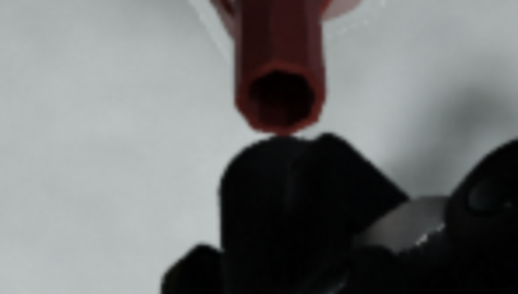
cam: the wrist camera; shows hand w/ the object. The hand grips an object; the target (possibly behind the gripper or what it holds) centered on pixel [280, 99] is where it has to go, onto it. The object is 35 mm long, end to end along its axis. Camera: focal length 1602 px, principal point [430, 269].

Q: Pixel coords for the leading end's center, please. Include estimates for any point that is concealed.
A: [283, 192]
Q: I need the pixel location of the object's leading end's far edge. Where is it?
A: [286, 248]
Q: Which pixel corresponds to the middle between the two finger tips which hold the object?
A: [304, 249]
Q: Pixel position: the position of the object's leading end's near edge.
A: [280, 134]
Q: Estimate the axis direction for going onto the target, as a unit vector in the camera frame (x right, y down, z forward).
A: [-0.10, -0.64, 0.76]
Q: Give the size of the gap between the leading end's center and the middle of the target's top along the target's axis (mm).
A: 17.6 mm
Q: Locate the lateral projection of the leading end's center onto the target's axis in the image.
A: [284, 175]
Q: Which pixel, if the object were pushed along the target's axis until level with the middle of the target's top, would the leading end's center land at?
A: [280, 115]
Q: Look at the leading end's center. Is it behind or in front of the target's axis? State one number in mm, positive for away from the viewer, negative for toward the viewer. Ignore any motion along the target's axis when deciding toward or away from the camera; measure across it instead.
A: +2.7
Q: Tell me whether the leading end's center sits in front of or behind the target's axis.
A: behind
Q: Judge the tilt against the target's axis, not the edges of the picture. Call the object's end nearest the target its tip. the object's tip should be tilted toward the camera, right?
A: yes
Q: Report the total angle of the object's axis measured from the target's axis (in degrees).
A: 8°
